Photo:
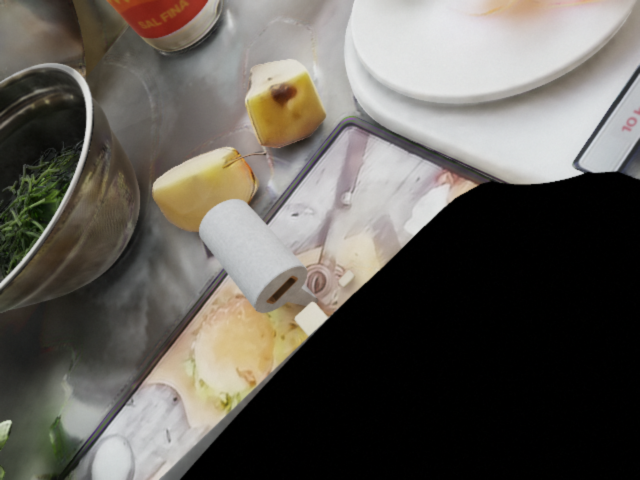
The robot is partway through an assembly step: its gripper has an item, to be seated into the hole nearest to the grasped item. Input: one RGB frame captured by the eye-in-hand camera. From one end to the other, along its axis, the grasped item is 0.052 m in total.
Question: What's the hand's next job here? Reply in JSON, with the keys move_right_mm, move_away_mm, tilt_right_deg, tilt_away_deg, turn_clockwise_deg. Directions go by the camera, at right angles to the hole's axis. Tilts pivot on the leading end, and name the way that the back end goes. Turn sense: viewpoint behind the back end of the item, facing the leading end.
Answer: {"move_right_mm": -1.6, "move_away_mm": -0.1, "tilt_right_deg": 1, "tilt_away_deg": 0, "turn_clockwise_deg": 0}
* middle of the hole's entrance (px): [282, 290]
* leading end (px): [303, 309]
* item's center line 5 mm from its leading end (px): [310, 318]
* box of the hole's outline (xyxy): [267, 277, 296, 302]
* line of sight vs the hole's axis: 65°
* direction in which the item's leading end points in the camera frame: [-0.63, -0.64, 0.44]
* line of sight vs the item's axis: 70°
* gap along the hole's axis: 14.0 mm
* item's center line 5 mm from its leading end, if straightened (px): [310, 318]
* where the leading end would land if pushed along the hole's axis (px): [285, 287]
